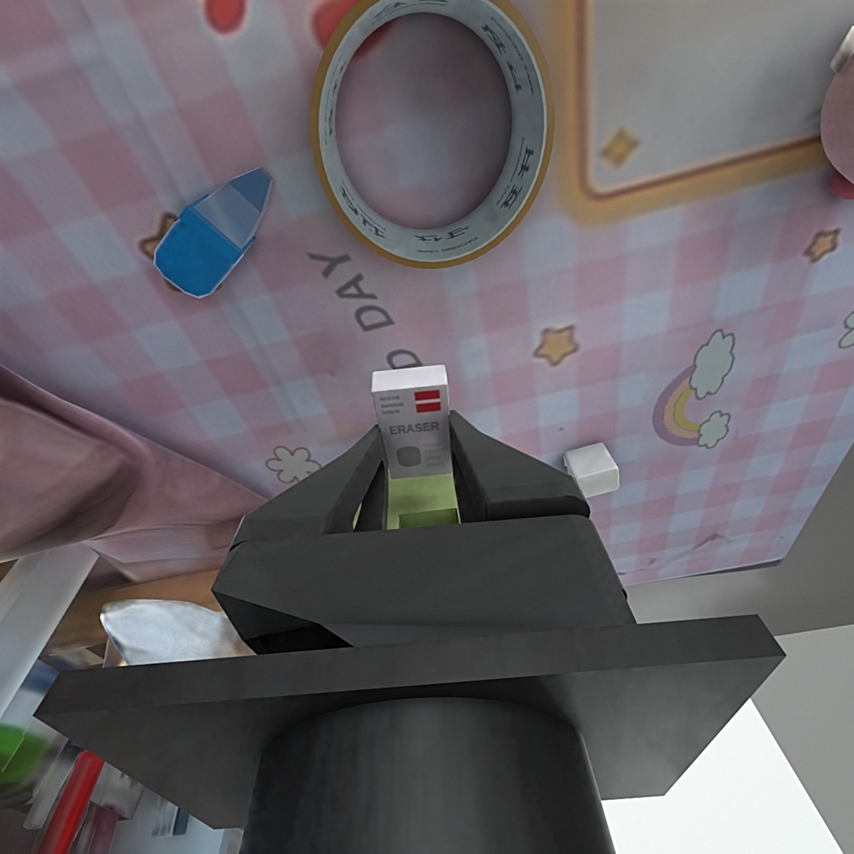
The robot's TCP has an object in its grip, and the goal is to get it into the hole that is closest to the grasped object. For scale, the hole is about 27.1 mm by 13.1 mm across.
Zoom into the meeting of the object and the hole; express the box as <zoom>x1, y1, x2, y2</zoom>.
<zoom>280, 340, 570, 630</zoom>
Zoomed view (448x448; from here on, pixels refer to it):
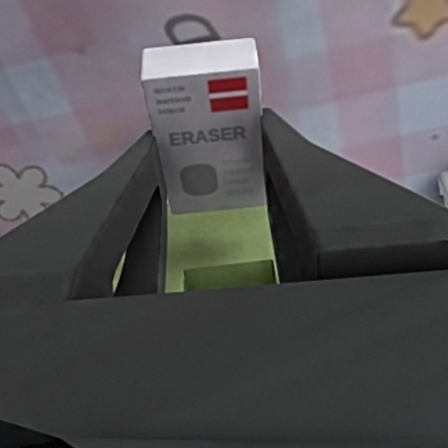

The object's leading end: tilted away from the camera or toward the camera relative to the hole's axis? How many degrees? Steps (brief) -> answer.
Leading end at [218, 195]
30 mm back along its center line: [206, 112]
If it were straight, that would be at [205, 104]
The difference has a component of 7.5 px toward the camera
At about 2.55 px/mm, that's 7.5 / 2.55 = 2.9 mm
Its back end leans asin(2.9 / 30) = 6° that way, so its leading end points away from the camera
Answer: Away, 6°

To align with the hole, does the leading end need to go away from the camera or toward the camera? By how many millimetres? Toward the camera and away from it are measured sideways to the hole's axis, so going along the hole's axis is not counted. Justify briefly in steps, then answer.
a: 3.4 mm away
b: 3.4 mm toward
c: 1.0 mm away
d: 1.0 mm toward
Leading end at [218, 195], hole at [229, 281]
Gap along the axis ≈ 31.9 mm
Pushed straight in, it lands at [228, 272]
Its miss has a component of 9.2 px away from the camera
Scale that way ≈ 2.73 px/mm
Offset = 9.2 / 2.73 = 3.4 mm
Answer: b

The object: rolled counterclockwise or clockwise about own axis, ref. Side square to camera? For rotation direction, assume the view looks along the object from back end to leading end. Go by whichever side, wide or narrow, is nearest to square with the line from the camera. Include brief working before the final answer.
Across its leading end, its midline runs from [170, 200] to [265, 190]
Square to the camera, that would run from [171, 202] to [264, 188]
So it's rolled about 3° clockwise
Answer: Clockwise

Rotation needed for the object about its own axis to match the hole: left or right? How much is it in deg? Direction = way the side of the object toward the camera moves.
Right, 1°

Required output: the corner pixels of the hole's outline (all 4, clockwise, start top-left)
[182, 269], [273, 259], [279, 294], [183, 306]

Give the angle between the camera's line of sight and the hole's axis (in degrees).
38°

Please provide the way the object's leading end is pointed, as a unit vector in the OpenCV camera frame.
[0.08, 0.71, 0.70]

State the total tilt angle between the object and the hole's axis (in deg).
6°
